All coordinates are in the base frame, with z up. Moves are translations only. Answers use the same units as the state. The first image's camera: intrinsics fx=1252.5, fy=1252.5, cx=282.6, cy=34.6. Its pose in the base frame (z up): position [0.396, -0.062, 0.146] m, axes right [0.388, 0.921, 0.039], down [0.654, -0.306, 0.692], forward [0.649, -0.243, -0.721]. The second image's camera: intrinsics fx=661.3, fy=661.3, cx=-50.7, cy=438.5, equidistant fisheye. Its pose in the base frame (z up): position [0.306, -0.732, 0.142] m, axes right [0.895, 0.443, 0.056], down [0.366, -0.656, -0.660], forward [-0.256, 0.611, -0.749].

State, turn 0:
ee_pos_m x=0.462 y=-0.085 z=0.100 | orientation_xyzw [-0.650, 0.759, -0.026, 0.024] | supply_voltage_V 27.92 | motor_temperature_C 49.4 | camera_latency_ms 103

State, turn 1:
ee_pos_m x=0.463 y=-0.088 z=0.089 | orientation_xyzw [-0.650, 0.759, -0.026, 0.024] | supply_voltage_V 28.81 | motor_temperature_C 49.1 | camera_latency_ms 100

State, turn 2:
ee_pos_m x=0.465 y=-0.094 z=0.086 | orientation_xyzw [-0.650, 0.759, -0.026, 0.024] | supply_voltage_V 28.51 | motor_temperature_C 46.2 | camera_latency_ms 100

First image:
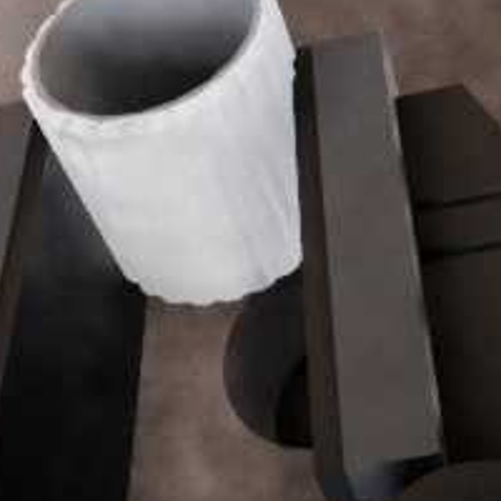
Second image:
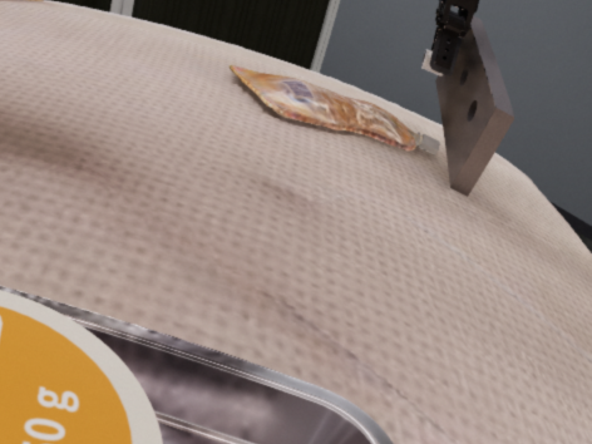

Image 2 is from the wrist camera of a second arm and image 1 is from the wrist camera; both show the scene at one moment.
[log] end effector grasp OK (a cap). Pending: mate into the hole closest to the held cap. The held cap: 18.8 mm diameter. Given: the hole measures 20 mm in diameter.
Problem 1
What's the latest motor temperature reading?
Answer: 46.2 C

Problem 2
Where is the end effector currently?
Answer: x=0.465 y=-0.094 z=0.086
